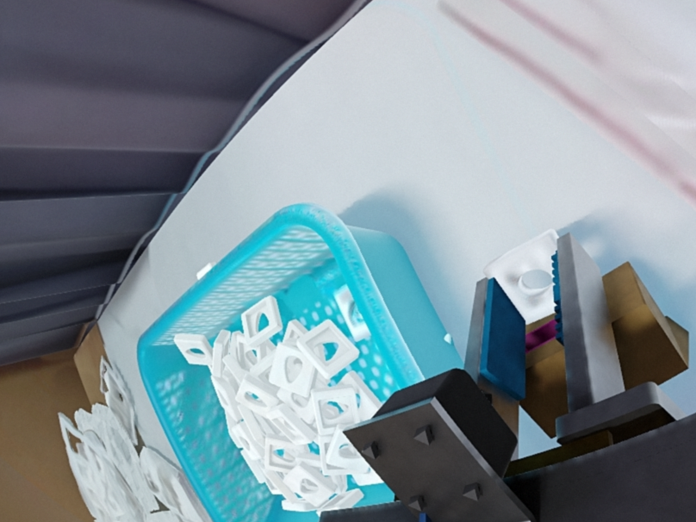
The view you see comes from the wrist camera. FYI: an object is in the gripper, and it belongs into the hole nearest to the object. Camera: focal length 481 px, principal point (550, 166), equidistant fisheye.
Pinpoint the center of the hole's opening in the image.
(557, 326)
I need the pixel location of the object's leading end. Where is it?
(557, 308)
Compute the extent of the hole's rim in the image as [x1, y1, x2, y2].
[517, 296, 599, 356]
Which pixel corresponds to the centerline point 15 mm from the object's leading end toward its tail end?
(536, 279)
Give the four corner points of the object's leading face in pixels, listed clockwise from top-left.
(529, 317), (590, 289), (587, 298), (525, 326)
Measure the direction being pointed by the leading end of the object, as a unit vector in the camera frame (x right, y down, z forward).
[0.54, 0.84, 0.10]
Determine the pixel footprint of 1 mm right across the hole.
2.5
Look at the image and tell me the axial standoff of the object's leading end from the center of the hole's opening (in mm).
6.3
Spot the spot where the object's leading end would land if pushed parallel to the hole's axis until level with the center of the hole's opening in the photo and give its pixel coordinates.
(565, 320)
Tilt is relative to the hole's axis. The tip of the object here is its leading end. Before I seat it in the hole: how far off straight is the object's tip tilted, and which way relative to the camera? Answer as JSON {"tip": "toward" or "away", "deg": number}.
{"tip": "toward", "deg": 4.0}
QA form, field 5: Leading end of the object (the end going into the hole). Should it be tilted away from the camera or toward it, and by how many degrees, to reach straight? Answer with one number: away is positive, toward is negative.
4.0°
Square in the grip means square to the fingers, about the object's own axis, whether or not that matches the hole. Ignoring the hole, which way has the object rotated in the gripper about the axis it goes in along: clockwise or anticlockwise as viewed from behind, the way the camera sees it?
clockwise
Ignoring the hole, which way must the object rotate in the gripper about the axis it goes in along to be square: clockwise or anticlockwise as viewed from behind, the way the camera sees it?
anticlockwise
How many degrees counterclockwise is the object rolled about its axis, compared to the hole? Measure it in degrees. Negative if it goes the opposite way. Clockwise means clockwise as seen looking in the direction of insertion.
-13.6
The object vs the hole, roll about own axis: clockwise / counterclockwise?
Clockwise
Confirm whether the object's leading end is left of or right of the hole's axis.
Right
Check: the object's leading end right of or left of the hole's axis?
Right
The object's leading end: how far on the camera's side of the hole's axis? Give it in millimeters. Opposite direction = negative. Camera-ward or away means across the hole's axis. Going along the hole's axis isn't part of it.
-0.5
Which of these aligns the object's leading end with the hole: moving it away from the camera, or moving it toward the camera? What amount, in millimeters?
0.5 mm toward
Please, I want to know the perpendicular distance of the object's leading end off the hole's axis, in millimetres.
4.4
